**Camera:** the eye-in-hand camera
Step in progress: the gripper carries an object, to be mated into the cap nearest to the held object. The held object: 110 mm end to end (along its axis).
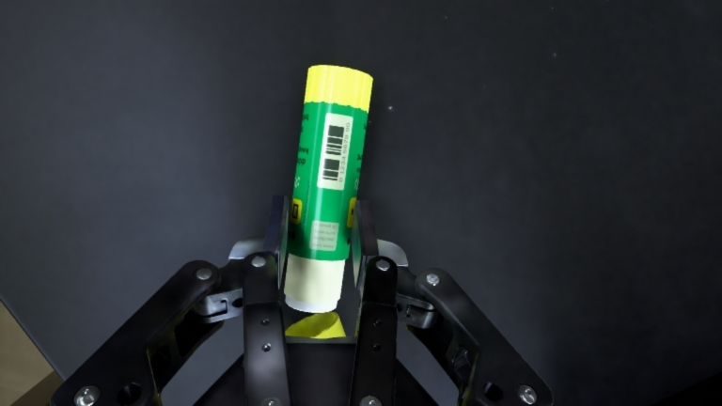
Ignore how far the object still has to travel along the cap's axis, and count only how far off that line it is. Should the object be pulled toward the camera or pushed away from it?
pushed
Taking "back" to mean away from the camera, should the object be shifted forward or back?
back
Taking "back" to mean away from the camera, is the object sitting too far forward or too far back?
too far forward
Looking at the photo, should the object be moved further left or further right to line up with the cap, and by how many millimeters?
Further left, 5 mm
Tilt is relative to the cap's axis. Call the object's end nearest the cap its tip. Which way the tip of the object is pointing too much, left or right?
It points too much to the left.
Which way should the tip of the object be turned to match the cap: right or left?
Right
